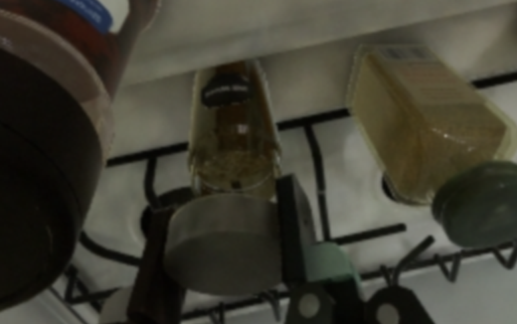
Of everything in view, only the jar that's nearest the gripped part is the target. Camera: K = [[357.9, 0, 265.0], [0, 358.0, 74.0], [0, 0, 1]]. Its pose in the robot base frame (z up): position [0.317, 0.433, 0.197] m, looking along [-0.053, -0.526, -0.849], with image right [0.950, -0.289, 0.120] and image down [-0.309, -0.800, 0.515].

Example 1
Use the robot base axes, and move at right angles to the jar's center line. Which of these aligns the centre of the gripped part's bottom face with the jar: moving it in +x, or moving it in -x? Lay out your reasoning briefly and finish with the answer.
Move right ≈ 3.1 mm, along [0.95, -0.30, 0.00]
Move away from the camera ≈ 3.0 mm, along [-0.30, -0.95, 0.00]
x: 3.1 × 0.95 + 3.0 × -0.3 = 2.0 mm
Answer: +x

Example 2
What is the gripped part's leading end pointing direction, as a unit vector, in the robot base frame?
[0.10, 0.06, -0.99]

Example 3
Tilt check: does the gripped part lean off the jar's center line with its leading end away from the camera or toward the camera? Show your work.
If it were straight, the gripped part would be seen about 54° from end-on
It's seen about 60° from end-on
Its back end leans 60 - 54 = 6° away from the camera, so its leading end points toward the camera
Answer: Toward

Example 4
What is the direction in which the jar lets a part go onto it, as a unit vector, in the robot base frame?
[0.00, 0.00, -1.00]

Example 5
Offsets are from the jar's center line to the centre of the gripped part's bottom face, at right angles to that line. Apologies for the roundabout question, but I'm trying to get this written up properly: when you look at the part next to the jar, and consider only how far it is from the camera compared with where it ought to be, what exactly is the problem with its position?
It's too close to the camera

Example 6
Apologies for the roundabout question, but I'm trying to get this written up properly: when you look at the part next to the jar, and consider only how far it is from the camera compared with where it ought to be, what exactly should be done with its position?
Move it farther from the camera

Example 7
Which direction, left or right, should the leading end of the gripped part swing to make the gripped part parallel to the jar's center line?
Left

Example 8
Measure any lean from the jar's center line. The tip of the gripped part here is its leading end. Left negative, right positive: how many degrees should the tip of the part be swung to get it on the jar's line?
-5°

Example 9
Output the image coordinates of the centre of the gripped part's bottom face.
[232, 230]

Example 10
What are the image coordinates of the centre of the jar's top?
[237, 182]

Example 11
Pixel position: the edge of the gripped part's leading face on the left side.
[169, 231]

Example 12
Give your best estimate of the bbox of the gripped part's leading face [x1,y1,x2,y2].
[168, 192, 293, 260]

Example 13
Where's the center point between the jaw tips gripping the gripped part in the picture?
[231, 200]

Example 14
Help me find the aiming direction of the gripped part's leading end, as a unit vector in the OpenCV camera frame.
[-0.04, -0.59, 0.81]

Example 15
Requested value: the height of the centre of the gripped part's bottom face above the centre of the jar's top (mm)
24.8 mm

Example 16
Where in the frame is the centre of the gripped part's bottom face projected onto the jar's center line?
[240, 234]

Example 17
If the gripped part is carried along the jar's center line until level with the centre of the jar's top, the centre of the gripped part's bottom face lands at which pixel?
[229, 178]

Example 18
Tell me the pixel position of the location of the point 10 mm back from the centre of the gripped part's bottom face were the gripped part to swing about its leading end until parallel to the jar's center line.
[233, 255]
